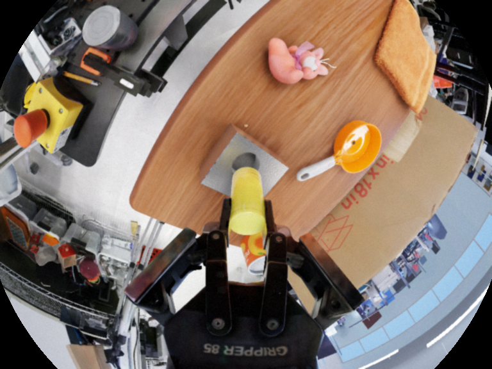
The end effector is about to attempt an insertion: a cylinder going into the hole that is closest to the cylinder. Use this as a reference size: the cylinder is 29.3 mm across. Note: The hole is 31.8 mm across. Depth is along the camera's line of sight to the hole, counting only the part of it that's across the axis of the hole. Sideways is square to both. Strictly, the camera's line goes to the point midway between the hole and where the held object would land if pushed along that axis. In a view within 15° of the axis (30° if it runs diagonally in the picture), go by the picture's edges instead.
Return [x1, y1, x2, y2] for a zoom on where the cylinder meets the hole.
[200, 140, 300, 240]
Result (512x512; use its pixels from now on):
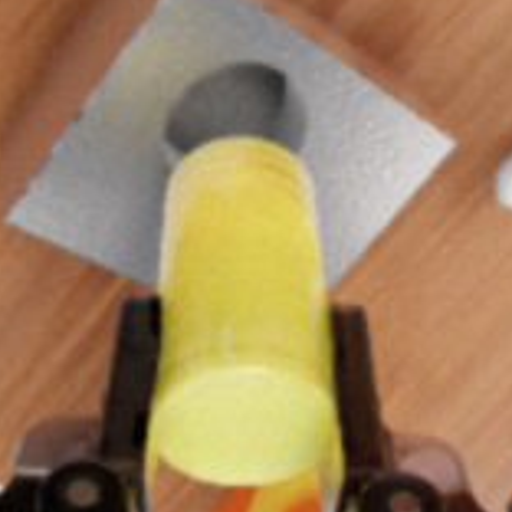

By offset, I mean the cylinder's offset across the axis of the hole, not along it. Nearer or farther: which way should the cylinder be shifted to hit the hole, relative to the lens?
Nearer
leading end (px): (240, 196)
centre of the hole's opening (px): (237, 130)
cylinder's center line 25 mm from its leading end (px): (241, 280)
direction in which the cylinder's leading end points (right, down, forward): [0.00, -0.62, 0.78]
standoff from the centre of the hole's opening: 17 mm
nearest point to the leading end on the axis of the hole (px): (259, 170)
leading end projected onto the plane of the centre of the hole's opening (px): (219, 155)
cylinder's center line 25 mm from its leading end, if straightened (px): (276, 270)
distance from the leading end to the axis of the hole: 7 mm
